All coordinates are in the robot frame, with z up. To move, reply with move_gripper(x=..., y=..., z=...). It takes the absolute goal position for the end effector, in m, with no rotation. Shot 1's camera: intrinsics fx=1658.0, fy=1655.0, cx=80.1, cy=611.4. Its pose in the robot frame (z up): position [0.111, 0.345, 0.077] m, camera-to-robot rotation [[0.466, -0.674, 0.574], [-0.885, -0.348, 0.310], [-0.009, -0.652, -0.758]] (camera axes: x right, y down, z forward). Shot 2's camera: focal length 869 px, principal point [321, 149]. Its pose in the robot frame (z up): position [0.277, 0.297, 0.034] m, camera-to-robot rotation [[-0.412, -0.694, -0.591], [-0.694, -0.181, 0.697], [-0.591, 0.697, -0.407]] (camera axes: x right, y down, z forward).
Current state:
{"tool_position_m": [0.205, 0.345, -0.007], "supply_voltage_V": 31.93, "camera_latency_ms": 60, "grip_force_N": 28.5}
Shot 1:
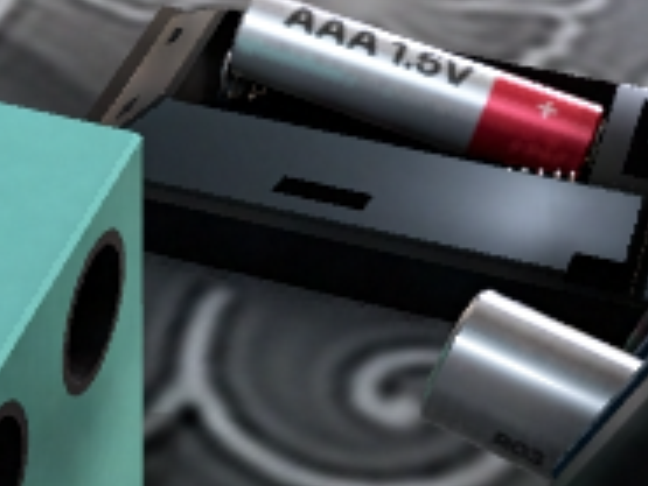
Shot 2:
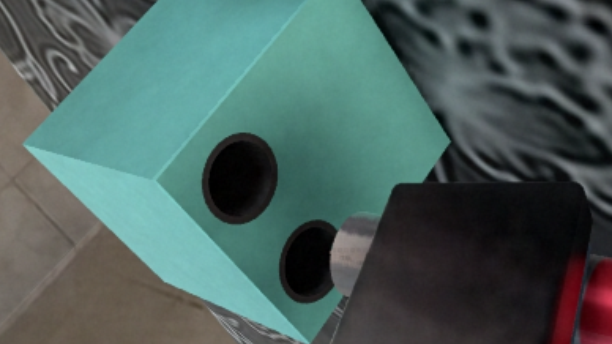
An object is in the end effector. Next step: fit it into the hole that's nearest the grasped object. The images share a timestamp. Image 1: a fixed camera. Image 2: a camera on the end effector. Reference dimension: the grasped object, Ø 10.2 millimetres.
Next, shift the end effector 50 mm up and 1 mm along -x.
move_gripper(x=0.204, y=0.345, z=0.043)
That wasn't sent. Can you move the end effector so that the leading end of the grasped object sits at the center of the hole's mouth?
move_gripper(x=0.204, y=0.373, z=-0.013)
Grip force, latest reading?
28.5 N
